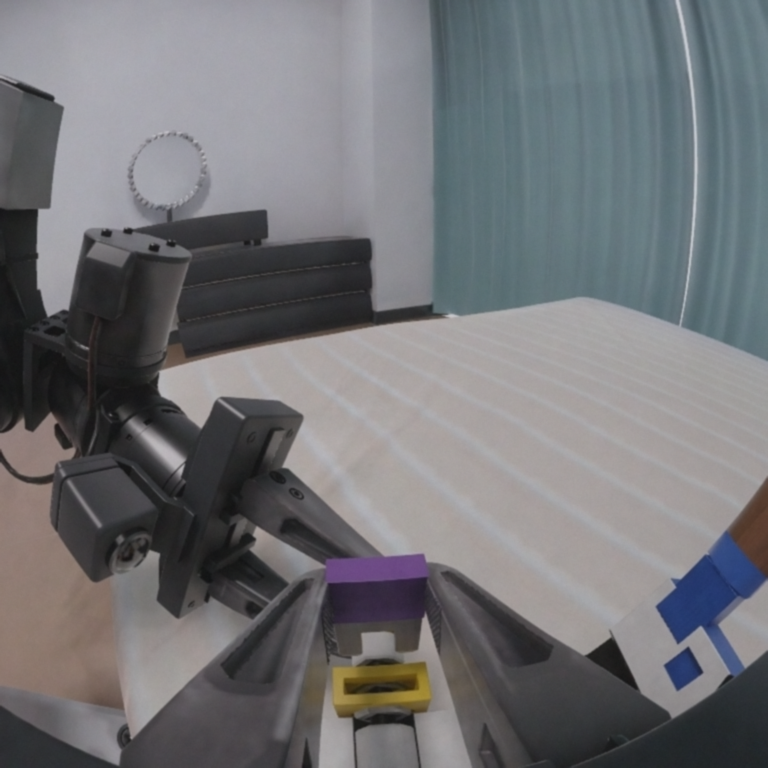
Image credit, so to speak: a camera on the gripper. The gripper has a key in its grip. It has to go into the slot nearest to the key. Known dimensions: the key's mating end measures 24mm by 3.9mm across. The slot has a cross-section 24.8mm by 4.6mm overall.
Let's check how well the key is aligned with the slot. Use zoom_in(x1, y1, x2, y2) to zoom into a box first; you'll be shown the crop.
zoom_in(270, 520, 480, 730)
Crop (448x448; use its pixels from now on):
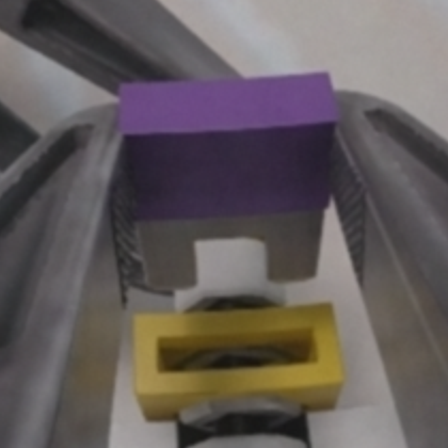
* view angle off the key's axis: 29°
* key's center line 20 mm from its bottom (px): (230, 212)
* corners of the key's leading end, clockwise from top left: (154, 278), (307, 268), (310, 283), (154, 293)
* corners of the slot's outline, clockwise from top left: (156, 337), (313, 327), (319, 362), (157, 372)

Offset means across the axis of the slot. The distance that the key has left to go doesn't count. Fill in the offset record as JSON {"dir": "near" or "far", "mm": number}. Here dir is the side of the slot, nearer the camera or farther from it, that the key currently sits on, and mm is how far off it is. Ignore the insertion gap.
{"dir": "far", "mm": 6.4}

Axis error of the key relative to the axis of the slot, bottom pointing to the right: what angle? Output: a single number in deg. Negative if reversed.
0
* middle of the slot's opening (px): (236, 351)

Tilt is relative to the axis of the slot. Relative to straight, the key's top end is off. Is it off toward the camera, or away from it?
away

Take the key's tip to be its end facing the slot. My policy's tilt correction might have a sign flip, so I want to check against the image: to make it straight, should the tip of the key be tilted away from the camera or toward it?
The tip should be tilted away from the camera.
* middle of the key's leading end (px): (231, 282)
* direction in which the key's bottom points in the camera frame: [0.00, 0.94, 0.35]

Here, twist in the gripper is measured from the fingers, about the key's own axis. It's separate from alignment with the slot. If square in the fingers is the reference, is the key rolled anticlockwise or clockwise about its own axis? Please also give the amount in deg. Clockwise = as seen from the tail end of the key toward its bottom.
1° anticlockwise
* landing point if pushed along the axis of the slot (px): (233, 317)
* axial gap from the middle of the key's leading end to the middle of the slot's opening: 14.9 mm
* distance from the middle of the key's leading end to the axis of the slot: 6.4 mm
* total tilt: 5°
